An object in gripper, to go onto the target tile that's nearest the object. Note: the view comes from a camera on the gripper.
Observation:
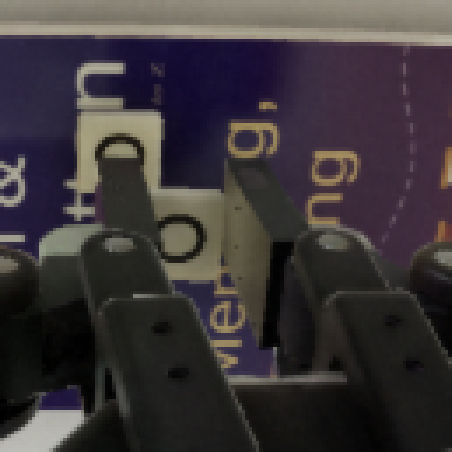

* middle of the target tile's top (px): (120, 155)
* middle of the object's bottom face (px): (174, 231)
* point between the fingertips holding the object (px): (178, 203)
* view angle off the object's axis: 22 degrees
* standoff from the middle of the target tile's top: 22.7 mm
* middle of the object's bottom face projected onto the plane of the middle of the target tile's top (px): (160, 190)
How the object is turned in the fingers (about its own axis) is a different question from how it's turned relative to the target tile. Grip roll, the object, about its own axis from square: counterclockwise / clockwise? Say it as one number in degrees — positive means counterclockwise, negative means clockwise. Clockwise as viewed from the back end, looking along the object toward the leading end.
-1
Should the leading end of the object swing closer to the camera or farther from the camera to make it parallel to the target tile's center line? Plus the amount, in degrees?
Unclear from this view: probably between 14 degrees closer and 14 degrees farther. A closer look or another angle would help.
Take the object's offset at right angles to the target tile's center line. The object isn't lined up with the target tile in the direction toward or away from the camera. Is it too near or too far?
Too far
